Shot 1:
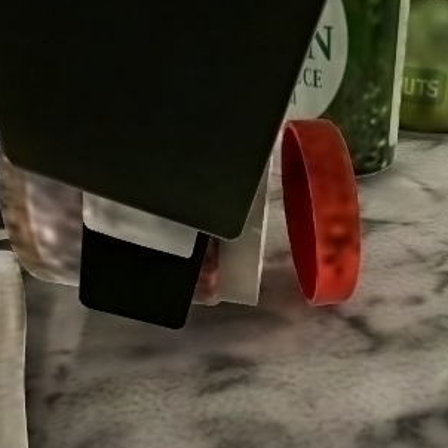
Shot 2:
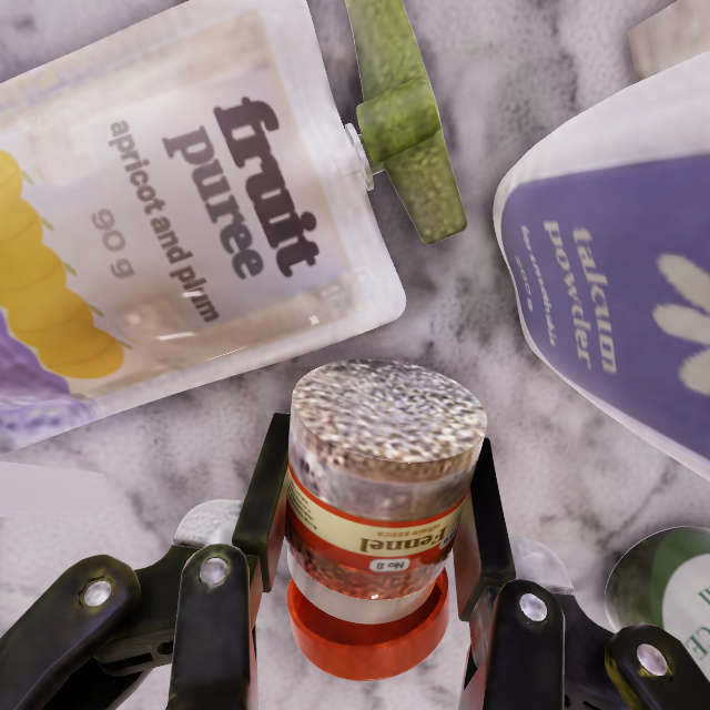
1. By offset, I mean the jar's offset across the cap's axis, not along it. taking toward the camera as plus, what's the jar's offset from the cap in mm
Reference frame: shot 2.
-1 mm
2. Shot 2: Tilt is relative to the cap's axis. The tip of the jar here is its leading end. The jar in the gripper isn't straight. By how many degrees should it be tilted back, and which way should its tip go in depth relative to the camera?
11°, tip toward the camera
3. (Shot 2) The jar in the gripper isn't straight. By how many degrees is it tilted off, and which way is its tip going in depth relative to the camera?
11°, tip away from the camera
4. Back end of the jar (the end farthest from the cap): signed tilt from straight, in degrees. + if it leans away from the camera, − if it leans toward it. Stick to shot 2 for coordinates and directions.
-11°
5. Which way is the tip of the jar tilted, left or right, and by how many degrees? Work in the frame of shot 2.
Left, 13 degrees
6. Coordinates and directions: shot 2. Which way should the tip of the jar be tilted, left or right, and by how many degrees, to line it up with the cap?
Right, 13 degrees
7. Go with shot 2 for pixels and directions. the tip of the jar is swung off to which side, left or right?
left
